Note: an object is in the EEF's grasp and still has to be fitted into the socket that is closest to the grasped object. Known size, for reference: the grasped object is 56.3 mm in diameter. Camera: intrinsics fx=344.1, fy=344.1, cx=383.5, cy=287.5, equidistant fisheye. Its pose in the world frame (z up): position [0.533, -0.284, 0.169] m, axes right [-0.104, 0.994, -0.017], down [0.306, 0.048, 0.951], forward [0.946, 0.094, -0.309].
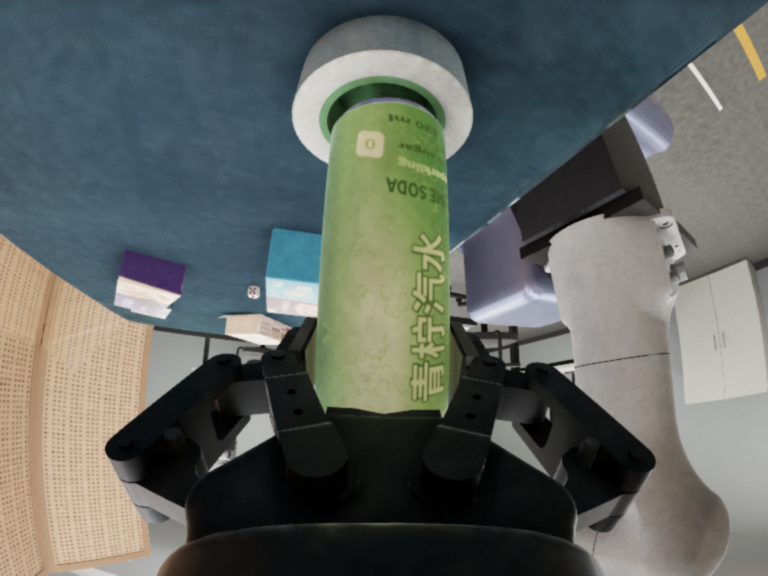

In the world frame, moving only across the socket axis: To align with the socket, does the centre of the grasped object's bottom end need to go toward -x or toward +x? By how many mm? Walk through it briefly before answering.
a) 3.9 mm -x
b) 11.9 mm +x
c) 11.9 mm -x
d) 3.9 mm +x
Move to the right ≈ -3.2 mm, along [-0.09, 1.00, 0.00]
Move away from the viewer ≈ 3.6 mm, along [1.00, 0.09, 0.00]
x: -3.2 × -0.09 + 3.6 × 1.0 = 3.9 mm
Final answer: d

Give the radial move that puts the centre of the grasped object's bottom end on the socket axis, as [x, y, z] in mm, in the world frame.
[3.9, -2.8, 0.0]

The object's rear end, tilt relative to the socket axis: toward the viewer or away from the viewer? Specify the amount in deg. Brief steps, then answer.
If it were straight, the object would be seen about 45° from end-on
It's seen about 54° from end-on
Its rear end leans 54 - 45 = 9° away from the viewer, so its leading end points toward the viewer
Final answer: Away, 9°

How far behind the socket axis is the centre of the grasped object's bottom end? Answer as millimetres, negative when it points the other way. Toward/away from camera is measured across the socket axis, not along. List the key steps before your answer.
Leading end at [388, 127], socket at [382, 125]
Gap along the axis ≈ 5.2 mm
Pushed straight in, it lands at [388, 120]
Its miss has a component of 4.7 px toward the viewer
Scale that way ≈ 1.32 px/mm
Offset = 4.7 / 1.32 = 3.6 mm
Final answer: -3.6

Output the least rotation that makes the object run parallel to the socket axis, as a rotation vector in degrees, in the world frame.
[0, -9, 0]
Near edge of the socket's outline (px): [382, 82]
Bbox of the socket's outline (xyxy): [327, 83, 437, 158]
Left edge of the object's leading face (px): [339, 127]
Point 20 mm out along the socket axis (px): [381, 153]
